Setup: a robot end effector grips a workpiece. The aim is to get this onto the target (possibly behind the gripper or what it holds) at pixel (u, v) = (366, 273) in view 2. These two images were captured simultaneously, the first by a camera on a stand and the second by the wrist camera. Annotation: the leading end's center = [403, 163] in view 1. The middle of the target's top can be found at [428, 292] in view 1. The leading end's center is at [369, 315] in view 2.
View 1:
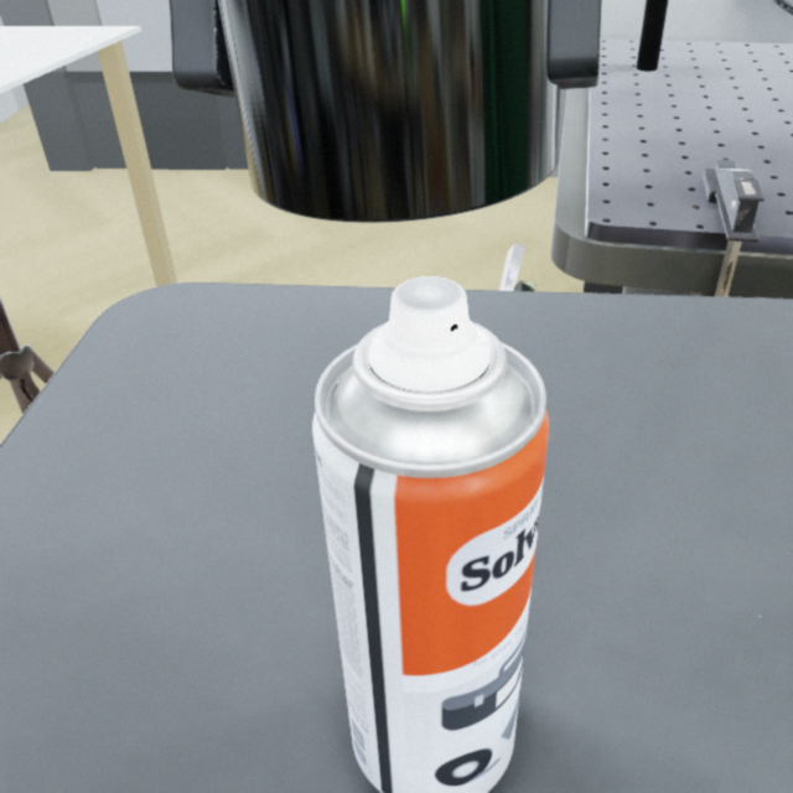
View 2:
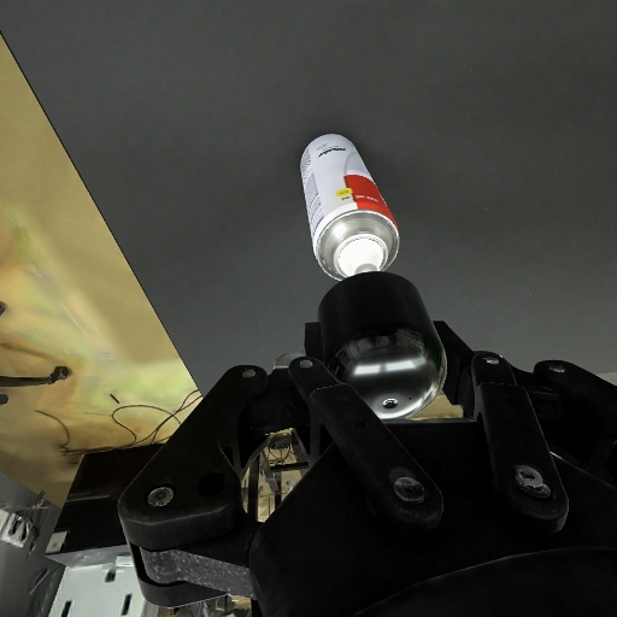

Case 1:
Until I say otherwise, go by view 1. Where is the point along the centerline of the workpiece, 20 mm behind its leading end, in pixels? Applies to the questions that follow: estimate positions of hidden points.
[393, 39]

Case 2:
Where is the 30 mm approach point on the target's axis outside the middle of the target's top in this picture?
[427, 145]

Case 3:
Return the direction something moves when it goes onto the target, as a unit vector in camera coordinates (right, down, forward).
[0.03, 0.79, 0.61]

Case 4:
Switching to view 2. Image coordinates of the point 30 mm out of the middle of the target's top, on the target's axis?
[378, 309]

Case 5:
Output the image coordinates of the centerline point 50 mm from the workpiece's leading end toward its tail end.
[389, 398]

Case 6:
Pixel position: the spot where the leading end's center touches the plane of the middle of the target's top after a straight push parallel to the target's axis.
[359, 280]

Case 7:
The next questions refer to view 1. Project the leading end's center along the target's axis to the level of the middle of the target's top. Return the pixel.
[407, 304]

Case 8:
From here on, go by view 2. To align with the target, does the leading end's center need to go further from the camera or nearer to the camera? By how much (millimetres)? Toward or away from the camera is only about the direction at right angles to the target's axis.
nearer, 3.6 mm

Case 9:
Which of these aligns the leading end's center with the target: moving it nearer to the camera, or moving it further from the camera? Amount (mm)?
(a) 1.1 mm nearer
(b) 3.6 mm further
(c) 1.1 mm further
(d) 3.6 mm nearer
d

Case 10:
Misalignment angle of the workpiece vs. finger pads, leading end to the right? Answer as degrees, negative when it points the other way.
0

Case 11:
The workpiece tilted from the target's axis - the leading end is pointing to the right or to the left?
right

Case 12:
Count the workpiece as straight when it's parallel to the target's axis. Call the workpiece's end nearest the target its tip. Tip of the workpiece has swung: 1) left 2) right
2

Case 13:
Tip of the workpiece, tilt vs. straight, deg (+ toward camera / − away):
-4°

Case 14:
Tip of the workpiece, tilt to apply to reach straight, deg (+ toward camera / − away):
4°

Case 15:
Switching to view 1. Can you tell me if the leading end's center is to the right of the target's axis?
no

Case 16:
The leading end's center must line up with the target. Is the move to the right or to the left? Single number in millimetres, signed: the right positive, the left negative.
4.3
